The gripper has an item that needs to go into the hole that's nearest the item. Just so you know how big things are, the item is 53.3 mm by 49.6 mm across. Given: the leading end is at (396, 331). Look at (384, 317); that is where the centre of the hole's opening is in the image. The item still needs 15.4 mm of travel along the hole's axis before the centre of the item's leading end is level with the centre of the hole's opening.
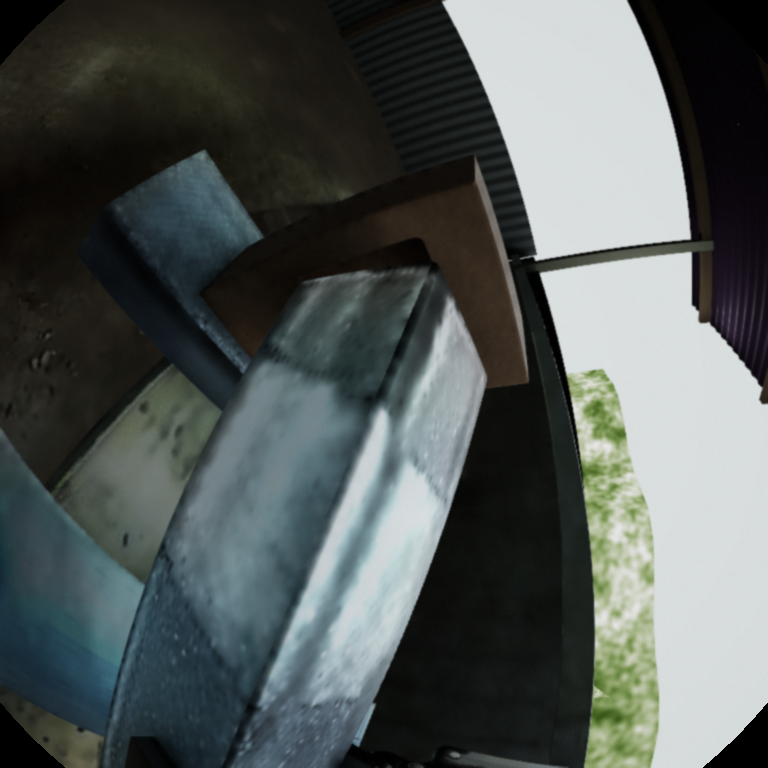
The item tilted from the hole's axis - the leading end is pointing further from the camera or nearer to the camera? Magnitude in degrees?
Nearer, 16°
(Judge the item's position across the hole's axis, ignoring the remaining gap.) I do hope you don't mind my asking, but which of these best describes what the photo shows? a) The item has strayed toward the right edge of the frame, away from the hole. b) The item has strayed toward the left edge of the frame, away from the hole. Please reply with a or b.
a
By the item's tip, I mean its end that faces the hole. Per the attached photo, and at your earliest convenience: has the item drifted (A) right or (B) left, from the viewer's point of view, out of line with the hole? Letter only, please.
A
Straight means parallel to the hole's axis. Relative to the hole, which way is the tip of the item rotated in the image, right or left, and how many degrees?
Right, 4 degrees
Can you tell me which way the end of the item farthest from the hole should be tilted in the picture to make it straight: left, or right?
Right
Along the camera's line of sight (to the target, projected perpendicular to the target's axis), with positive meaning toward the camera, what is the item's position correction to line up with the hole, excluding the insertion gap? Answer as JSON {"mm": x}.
{"mm": -8.7}
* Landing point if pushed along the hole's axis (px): (405, 304)
